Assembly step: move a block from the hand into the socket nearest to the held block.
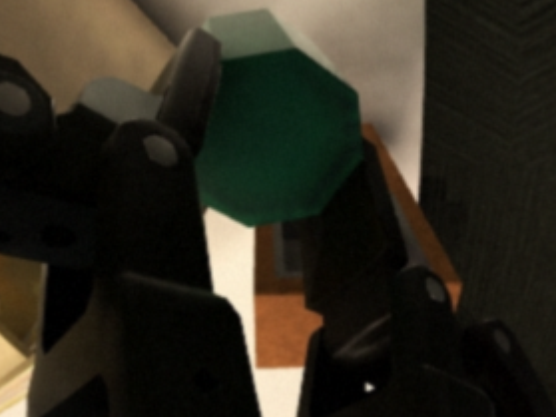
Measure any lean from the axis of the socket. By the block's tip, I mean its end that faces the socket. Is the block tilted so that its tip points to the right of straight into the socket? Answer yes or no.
yes
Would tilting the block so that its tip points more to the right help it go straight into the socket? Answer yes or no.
no
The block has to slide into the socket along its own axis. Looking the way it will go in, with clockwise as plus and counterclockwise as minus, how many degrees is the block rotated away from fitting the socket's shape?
-7.2°
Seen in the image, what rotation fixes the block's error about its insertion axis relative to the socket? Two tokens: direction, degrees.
clockwise 7.2
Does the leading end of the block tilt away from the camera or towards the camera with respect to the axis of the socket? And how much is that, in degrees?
away, 5.0°
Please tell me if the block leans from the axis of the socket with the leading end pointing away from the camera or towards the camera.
away
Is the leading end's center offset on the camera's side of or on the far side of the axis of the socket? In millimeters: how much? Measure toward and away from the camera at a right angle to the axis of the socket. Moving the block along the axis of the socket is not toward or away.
camera's side, 21.5 mm
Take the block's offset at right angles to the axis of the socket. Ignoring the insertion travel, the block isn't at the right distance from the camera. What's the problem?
It's too close to the camera.
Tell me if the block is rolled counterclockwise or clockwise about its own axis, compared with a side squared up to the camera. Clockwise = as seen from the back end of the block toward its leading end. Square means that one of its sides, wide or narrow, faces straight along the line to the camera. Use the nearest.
counterclockwise
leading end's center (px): (270, 176)
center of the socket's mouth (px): (343, 229)
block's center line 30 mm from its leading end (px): (254, 61)
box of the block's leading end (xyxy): [228, 135, 326, 230]
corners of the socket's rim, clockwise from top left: (279, 198), (388, 196), (420, 265), (284, 271)
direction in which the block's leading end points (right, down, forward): [0.10, 0.93, 0.36]
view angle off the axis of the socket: 56.9°
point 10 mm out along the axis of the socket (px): (345, 202)
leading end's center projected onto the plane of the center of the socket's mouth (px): (270, 268)
